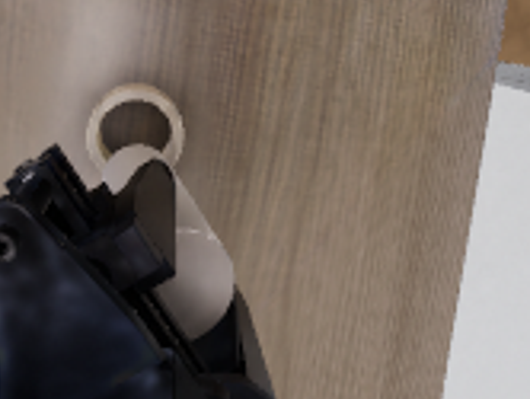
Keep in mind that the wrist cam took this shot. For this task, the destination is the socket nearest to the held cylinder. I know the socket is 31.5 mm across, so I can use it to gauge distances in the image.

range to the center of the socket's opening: 22.7 cm
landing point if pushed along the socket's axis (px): (137,176)
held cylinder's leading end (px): (136,179)
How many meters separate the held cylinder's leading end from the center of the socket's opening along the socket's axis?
Can't tell exactly from this far: roughly 0.000 to 0.020 m. A closer look would settle it.
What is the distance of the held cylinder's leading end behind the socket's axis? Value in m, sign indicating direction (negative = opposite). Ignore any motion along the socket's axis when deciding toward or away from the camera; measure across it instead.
0.017
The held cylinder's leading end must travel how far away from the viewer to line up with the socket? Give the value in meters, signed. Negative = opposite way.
-0.017
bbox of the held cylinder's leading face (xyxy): [102, 144, 171, 213]
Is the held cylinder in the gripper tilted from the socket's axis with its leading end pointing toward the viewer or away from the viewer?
away
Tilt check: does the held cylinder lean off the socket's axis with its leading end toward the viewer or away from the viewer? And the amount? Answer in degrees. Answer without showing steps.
away, 3°
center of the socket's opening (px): (135,137)
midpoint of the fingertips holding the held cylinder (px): (167,244)
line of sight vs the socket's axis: 16°
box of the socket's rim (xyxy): [96, 99, 173, 175]
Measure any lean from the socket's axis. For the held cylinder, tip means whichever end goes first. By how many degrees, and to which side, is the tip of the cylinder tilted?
7° to the left
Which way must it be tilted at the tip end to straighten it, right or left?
right
